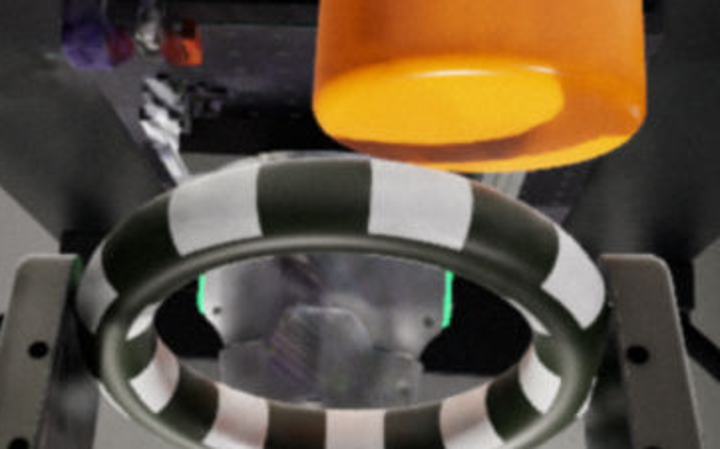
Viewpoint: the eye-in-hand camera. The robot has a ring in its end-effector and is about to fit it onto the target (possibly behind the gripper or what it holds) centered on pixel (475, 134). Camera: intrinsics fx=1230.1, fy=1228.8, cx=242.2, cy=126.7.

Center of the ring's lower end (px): [341, 306]
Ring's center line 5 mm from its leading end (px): [340, 344]
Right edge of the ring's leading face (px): [597, 312]
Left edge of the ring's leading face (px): [96, 301]
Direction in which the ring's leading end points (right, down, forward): [0.08, -0.75, 0.65]
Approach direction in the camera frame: [0.08, -0.95, 0.31]
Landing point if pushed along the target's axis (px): [351, 117]
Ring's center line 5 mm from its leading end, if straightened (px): [339, 350]

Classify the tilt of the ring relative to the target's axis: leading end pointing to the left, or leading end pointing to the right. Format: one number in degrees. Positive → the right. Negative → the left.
-2

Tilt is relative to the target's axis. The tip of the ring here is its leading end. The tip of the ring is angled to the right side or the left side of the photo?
It is angled to the left side.

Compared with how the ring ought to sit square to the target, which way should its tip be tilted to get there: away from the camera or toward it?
Toward it

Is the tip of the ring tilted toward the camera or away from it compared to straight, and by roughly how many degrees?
Away from the camera, 22°

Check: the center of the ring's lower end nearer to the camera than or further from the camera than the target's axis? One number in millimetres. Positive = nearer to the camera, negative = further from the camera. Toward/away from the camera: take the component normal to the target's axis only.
+5

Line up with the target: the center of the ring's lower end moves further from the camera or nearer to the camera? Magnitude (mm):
Further, 5 mm
